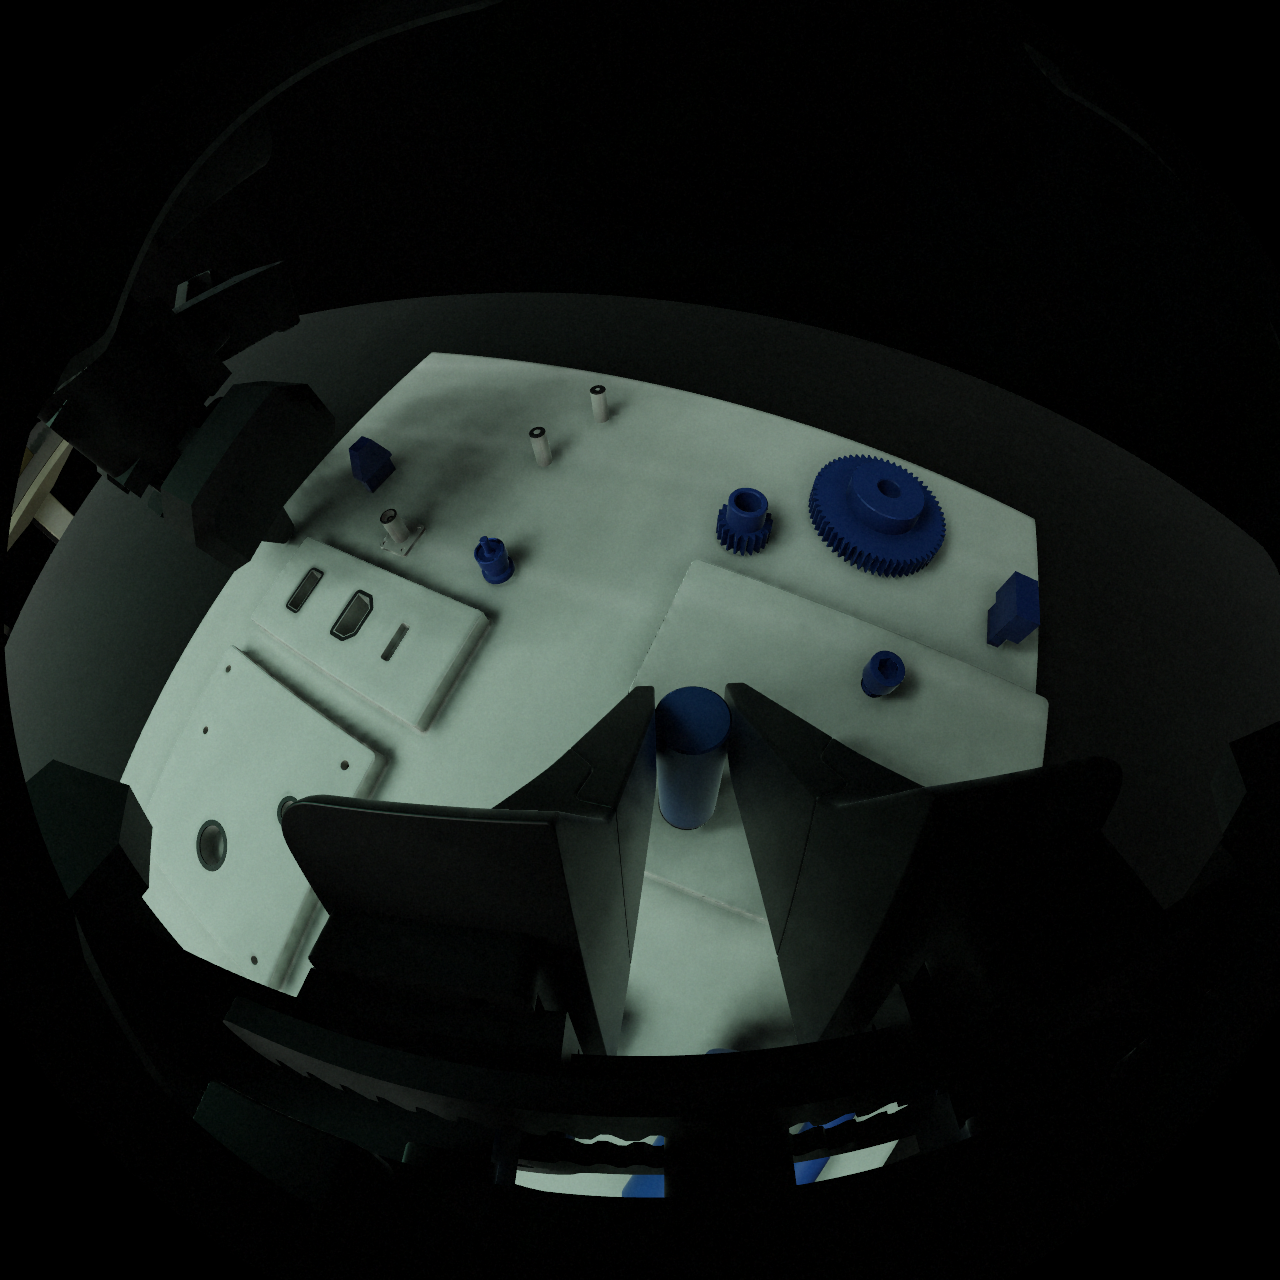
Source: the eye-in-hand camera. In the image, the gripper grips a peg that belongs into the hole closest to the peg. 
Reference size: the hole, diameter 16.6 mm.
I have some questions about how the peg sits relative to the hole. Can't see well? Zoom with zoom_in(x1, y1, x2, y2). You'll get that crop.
zoom_in(600, 700, 770, 870)
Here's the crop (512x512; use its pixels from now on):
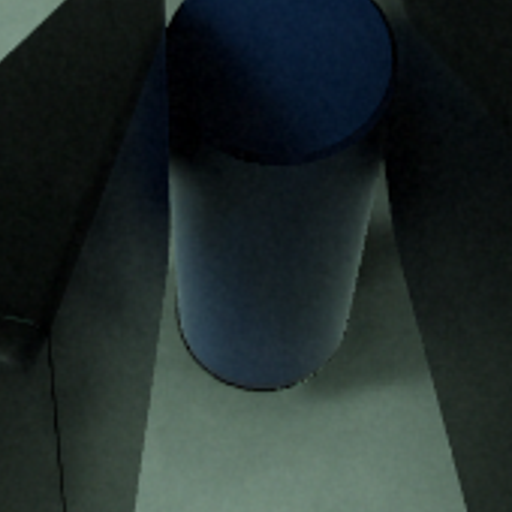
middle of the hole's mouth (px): (263, 306)
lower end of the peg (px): (263, 311)
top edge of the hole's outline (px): (261, 223)
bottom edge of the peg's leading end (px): (265, 390)
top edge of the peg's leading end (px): (261, 234)
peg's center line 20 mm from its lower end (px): (269, 228)
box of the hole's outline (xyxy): [177, 224, 348, 390]
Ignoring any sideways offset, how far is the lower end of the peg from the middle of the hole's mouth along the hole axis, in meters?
Can't tell exactly from nearly end-on: about 0.000 to 0.012 m. A side view would settle it.
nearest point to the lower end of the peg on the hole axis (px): (265, 295)
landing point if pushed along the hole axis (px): (260, 321)
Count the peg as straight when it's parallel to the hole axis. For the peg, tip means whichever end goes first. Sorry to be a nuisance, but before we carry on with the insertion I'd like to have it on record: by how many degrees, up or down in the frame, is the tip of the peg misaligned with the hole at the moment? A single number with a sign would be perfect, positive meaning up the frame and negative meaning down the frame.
-12.2°
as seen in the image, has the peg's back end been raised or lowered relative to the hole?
it's been raised.
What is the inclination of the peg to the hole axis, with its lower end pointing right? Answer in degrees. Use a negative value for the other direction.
0.4
